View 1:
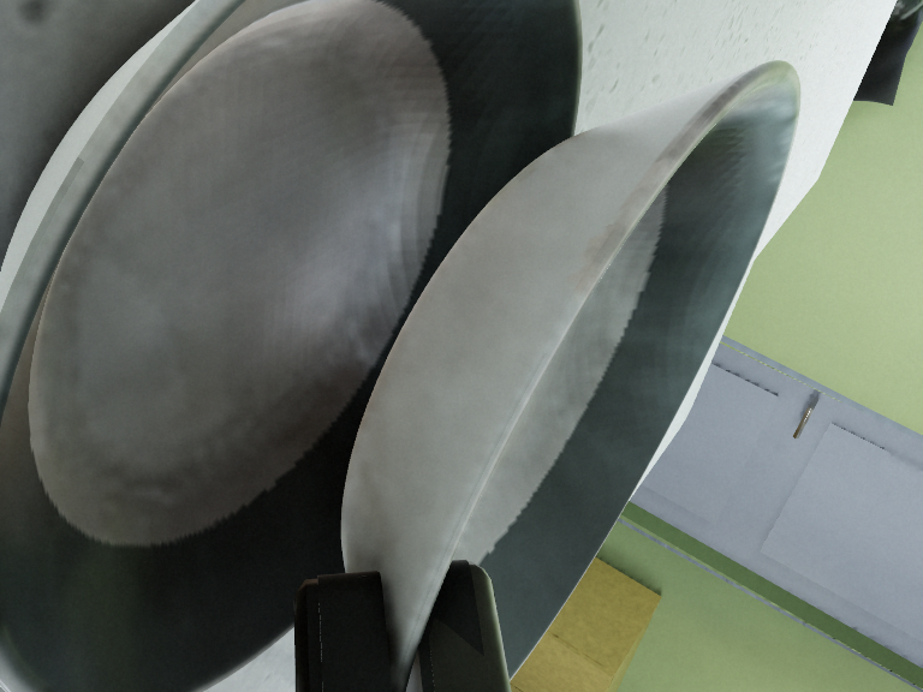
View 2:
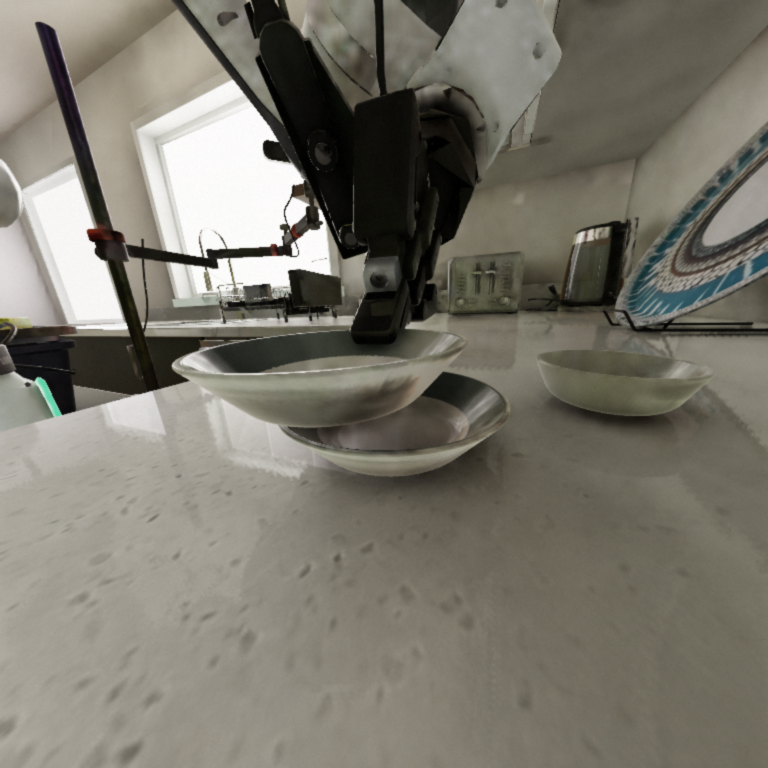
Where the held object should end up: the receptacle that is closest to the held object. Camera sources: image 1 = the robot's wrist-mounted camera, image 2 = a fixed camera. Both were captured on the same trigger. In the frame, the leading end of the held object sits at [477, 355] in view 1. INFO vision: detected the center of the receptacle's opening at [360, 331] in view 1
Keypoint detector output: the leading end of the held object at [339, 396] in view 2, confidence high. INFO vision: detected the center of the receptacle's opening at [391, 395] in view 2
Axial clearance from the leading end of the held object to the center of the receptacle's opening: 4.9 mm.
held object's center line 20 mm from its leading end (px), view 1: [618, 432]
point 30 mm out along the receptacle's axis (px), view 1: [612, 473]
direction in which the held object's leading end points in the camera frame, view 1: [-0.83, -0.45, 0.34]
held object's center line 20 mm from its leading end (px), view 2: [333, 341]
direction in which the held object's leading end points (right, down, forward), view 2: [0.05, 0.96, 0.29]
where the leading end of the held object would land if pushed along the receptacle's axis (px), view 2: [340, 408]
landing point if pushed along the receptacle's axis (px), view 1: [445, 337]
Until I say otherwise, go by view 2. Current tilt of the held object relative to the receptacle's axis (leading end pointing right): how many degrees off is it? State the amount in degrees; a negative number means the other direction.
0
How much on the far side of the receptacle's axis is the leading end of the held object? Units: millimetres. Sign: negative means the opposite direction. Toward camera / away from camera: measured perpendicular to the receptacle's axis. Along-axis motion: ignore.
-10.8
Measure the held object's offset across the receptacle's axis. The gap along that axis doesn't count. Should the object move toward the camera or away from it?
away
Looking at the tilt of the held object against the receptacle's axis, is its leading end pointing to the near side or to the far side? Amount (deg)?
0 degrees
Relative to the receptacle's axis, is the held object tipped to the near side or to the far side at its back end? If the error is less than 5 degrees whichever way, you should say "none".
none
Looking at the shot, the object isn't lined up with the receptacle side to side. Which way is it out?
Left
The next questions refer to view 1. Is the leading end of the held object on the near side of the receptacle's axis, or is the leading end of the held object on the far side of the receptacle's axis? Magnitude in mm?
far side, 22.7 mm
